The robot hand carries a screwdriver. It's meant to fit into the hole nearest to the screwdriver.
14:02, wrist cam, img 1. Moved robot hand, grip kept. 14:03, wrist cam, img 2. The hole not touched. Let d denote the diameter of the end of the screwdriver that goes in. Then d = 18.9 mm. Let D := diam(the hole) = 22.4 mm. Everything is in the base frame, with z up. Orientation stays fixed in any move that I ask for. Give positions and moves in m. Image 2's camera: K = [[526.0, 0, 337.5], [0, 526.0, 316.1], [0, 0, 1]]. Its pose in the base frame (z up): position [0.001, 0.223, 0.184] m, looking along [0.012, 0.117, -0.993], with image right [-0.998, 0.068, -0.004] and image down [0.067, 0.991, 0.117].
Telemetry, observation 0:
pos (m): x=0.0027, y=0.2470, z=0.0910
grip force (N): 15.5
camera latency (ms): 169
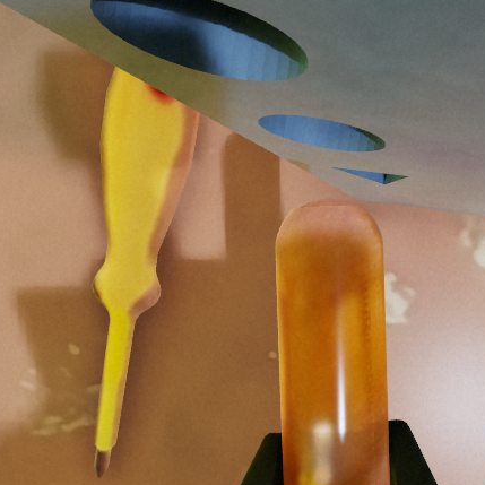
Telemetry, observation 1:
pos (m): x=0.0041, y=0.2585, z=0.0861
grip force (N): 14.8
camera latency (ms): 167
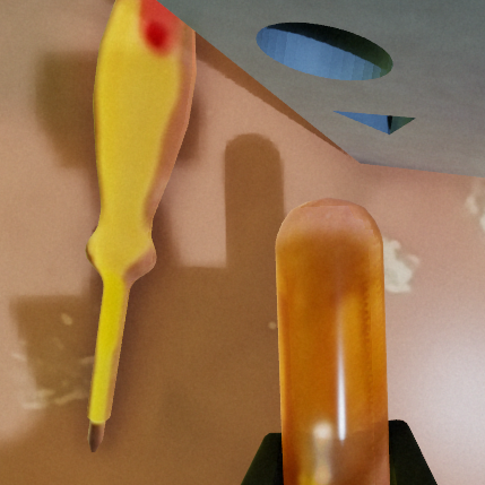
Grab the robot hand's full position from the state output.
x=0.0041, y=0.2585, z=0.0861
